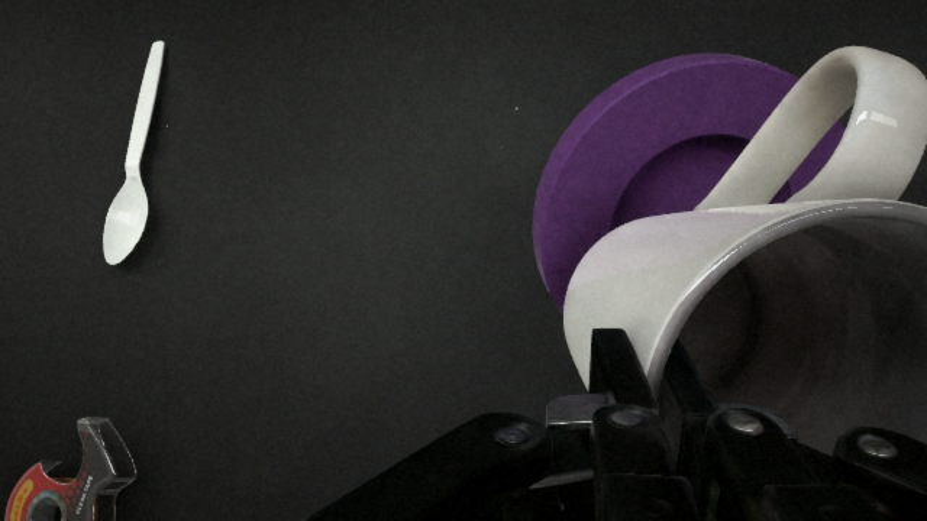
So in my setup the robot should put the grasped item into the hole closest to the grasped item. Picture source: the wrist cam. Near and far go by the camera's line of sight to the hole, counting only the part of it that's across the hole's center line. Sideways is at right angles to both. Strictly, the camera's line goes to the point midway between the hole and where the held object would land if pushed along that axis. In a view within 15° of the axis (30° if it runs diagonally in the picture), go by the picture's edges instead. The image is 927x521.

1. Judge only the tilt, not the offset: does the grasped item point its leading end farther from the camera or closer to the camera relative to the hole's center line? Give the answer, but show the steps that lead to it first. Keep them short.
Leading end at (661, 314)
50 mm back along its center line: (711, 342)
If it were straight, that would be at (724, 392)
The difference has a component of 39.6 px closer to the camera
At about 2.78 px/mm, that's 39.6 / 2.78 = 14.2 mm
Its tail end leans asin(14.2 / 50) = 16° that way, so its leading end points farther from the camera
Answer: Farther

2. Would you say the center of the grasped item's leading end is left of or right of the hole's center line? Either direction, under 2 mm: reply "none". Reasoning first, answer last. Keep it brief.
Leading end at (661, 314), hole at (702, 227)
Gap along the axis ≈ 28.3 mm
Pushed straight in, it lands at (633, 280)
Its miss has a component of 86.1 px left
Scale that way ≈ 2.7 px/mm
Offset = 86.1 / 2.7 = 31.9 mm
Answer: Left
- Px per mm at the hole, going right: 2.7
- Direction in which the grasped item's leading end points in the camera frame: [-0.04, -0.10, 0.99]
